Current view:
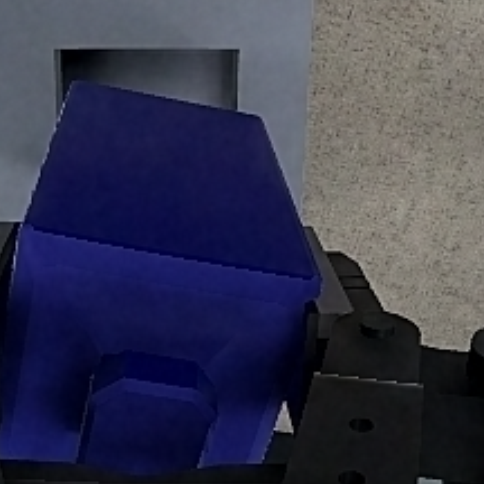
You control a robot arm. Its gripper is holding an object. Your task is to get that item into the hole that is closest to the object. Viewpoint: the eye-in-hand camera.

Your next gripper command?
Roll the object 11.5° counterclockwise, as seen from its back end. Then slide it straight in.
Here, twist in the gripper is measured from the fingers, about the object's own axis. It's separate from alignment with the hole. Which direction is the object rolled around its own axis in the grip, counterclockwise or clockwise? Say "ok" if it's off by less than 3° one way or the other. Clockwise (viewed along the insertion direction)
clockwise
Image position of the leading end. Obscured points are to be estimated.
(149, 185)
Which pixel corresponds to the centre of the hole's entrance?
(146, 136)
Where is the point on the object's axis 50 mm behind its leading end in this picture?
(146, 291)
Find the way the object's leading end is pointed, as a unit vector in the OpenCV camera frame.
[0.00, -0.29, 0.96]
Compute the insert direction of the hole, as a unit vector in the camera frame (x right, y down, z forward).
[-0.01, -0.29, 0.96]
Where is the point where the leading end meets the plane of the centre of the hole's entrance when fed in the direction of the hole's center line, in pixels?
(149, 137)
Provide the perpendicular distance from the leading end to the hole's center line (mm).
0.8 mm
